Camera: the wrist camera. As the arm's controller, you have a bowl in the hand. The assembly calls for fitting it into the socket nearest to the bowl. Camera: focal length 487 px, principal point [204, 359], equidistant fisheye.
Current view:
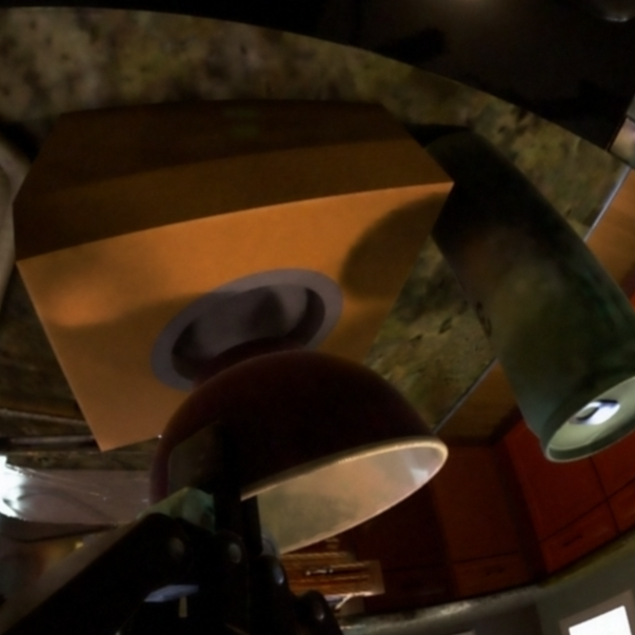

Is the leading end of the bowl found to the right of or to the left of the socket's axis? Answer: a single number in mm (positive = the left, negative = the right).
5.9

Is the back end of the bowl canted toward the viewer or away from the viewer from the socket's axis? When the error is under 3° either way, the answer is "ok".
toward

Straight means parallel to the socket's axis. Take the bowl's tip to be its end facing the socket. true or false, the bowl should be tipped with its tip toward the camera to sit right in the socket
true

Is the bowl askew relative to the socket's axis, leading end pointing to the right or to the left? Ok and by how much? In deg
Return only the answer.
right, 1°

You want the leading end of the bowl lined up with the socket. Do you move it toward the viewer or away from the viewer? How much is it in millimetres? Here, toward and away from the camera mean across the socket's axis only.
toward, 3.9 mm

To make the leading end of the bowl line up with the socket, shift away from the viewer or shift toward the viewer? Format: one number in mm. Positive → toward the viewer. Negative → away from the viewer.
3.9

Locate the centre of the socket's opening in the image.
[250, 339]

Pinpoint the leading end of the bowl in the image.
[250, 376]

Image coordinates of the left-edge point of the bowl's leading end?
[193, 398]

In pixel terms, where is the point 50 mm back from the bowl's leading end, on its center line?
[291, 484]

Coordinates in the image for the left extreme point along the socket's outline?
[175, 370]

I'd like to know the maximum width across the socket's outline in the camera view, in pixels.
164 px

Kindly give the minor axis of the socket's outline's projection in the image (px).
82 px

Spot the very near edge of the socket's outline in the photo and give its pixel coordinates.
[233, 295]

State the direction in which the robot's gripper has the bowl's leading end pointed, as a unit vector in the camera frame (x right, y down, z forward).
[-0.26, -0.79, 0.55]

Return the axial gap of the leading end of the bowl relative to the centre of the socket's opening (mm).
14.1 mm

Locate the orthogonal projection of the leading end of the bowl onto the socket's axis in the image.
[262, 366]

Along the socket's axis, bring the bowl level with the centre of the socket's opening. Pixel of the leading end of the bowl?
[239, 348]
